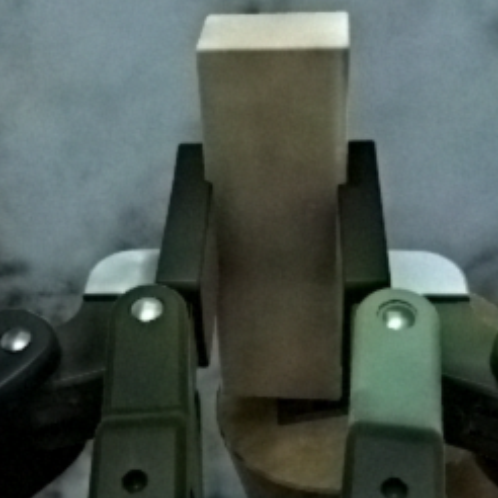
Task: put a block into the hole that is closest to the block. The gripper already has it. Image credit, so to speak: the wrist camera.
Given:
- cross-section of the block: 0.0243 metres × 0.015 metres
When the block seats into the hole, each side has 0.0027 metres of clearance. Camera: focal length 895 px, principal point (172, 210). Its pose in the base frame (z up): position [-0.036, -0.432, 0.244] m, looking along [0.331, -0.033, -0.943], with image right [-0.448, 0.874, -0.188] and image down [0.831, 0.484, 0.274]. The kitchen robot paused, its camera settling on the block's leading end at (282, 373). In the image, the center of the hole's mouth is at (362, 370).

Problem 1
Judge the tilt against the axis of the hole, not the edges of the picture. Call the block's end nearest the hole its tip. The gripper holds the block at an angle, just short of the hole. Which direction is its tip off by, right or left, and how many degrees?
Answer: Left, 14 degrees

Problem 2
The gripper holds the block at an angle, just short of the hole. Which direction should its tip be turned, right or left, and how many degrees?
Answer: Right, 14 degrees

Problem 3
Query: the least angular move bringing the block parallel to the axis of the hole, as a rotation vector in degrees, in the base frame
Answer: [5, 0, 14]

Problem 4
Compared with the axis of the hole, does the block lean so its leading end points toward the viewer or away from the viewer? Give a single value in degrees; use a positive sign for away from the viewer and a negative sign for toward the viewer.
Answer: 6

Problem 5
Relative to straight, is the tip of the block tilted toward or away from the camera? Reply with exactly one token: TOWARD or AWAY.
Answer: AWAY

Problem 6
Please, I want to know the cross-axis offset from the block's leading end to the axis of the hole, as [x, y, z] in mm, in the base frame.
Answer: [-11.6, 10.9, -3.0]

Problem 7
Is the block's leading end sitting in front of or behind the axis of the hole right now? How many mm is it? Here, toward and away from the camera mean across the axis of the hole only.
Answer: In front, 0.3 mm

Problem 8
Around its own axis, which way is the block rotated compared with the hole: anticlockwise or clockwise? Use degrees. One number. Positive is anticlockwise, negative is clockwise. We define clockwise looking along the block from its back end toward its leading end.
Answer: -2

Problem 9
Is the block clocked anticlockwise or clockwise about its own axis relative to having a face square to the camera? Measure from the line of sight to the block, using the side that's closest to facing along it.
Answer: Clockwise

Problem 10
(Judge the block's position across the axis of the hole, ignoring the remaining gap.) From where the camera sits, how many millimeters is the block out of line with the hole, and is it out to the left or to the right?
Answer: 16.2 mm, to the left

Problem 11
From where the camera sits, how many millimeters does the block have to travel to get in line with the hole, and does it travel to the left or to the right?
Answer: 16.2 mm, to the right

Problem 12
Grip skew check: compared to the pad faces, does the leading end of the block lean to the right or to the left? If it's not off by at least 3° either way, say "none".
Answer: none

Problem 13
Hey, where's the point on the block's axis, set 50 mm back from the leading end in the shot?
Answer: (277, 169)

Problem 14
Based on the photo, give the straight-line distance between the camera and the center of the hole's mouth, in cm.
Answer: 19.7 cm

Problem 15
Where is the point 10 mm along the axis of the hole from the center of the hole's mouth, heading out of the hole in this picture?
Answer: (351, 334)

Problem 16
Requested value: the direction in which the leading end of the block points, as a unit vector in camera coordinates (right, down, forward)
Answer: [0.08, 0.84, 0.54]

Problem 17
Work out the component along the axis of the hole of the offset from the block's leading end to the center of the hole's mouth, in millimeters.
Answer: 5.8 mm

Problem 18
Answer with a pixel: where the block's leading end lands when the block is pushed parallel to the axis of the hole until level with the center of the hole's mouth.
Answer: (289, 393)

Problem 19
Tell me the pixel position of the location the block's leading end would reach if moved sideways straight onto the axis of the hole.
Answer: (356, 349)
